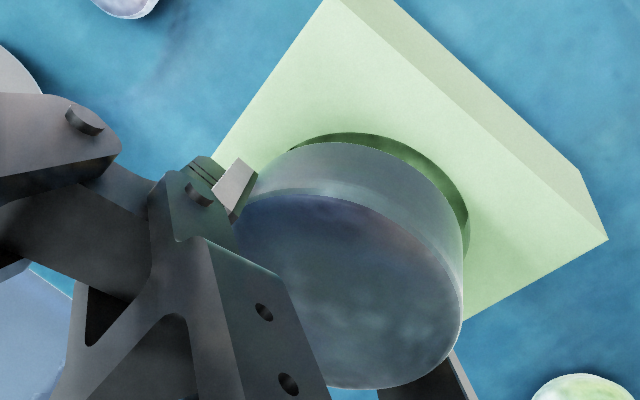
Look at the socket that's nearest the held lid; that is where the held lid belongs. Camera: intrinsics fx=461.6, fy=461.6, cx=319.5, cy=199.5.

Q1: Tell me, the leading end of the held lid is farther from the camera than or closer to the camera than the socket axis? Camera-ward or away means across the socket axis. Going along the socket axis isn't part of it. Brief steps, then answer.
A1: Leading end at [345, 243], socket at [358, 230]
Gap along the axis ≈ 16.6 mm
Pushed straight in, it lands at [356, 208]
Its miss has a component of 20.9 px closer to the camera
Scale that way ≈ 2.58 px/mm
Offset = 20.9 / 2.58 = 8.1 mm
=> Closer
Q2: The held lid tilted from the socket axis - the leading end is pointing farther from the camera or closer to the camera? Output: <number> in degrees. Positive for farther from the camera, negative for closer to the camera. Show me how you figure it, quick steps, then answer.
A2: If it were straight, the held lid would be seen about 41° from end-on
It's seen about 40° from end-on
Its back end leans 41 - 40 = 1° closer to the camera, so its leading end points farther from the camera
=> 1
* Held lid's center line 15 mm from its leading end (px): [333, 280]
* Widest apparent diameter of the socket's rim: 217 px
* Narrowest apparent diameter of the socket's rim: 171 px
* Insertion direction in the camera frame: [0.23, -0.55, 0.80]
